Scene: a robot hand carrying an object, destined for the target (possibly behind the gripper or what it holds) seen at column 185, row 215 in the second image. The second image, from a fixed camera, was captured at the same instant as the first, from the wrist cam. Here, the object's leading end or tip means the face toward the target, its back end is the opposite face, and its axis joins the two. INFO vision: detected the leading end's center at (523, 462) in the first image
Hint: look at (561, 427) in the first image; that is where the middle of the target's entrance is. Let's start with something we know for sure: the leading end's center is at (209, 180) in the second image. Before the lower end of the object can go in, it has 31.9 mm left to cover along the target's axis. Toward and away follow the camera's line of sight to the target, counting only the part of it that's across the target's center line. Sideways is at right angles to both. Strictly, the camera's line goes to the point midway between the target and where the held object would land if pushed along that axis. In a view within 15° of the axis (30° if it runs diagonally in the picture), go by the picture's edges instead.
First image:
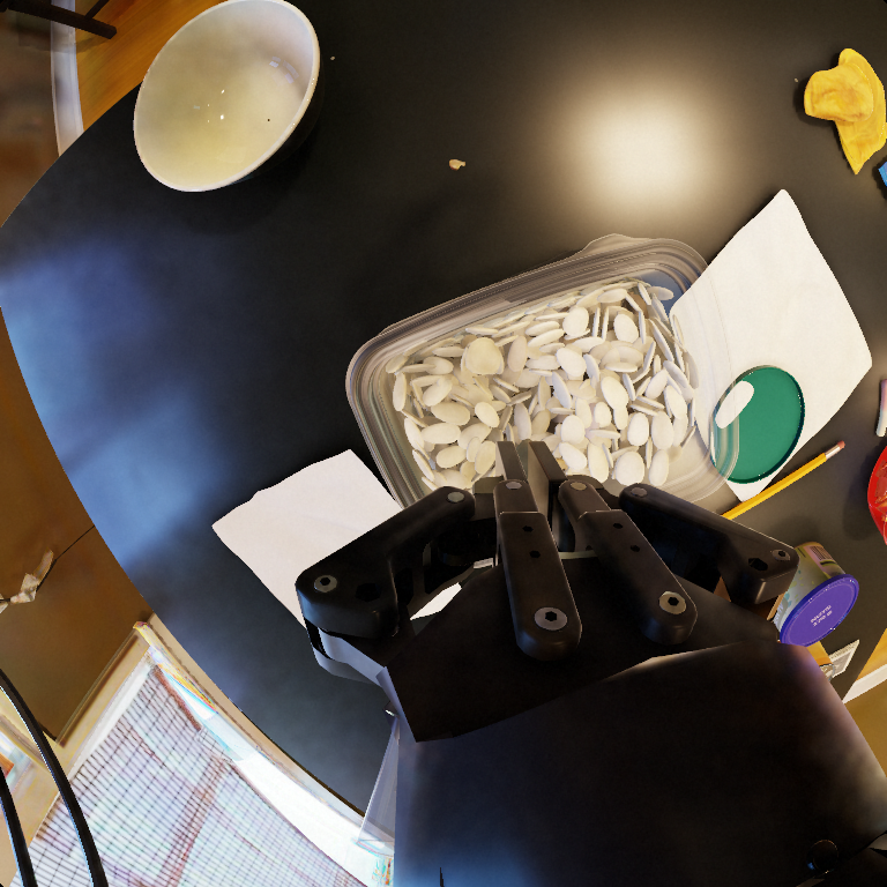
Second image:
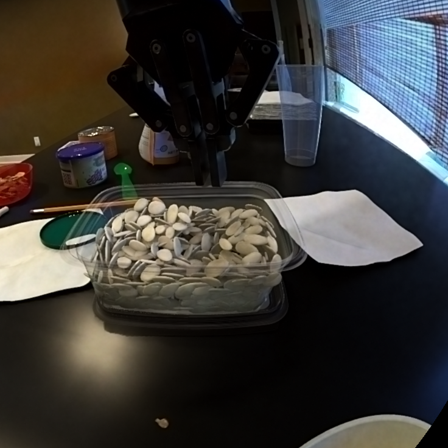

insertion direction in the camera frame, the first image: [0.09, -0.42, 0.90]

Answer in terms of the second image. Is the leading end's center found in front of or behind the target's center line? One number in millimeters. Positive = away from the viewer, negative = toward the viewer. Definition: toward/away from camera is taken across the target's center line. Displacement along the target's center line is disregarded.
-5.2

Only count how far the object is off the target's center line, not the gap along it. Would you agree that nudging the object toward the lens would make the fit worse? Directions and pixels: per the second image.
Yes
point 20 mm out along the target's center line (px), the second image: (184, 193)
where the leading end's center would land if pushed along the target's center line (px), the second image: (209, 217)

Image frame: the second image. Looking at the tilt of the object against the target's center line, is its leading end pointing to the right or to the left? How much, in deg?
14° right
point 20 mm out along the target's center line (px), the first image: (568, 445)

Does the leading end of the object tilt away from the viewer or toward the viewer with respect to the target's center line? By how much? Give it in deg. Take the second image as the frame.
7° away

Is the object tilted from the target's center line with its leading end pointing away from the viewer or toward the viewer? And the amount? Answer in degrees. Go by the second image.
7° away
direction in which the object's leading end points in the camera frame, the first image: [-0.09, -0.22, 0.97]
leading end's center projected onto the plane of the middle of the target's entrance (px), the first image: (518, 431)
